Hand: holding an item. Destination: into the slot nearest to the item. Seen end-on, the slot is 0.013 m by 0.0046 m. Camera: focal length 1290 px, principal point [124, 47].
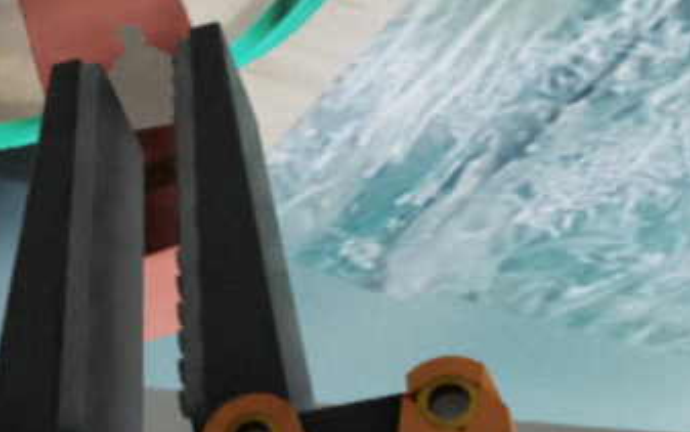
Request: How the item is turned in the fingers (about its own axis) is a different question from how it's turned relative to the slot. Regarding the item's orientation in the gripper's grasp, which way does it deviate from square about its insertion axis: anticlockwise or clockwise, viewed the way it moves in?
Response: Clockwise
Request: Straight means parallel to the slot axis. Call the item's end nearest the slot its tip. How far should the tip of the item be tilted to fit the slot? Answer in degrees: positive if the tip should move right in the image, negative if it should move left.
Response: -2°
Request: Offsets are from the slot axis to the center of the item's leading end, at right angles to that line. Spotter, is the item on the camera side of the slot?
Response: Yes
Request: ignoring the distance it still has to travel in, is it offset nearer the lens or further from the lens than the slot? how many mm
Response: nearer the lens, 2 mm
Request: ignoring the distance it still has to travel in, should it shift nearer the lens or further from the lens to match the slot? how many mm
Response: further from the lens, 2 mm
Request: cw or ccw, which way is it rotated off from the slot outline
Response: cw
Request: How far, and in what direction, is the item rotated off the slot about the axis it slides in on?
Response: 17 degrees clockwise
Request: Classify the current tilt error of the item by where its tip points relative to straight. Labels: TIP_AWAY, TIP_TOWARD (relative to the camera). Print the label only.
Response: TIP_TOWARD
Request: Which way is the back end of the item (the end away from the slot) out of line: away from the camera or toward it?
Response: Away from the camera
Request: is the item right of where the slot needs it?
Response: yes
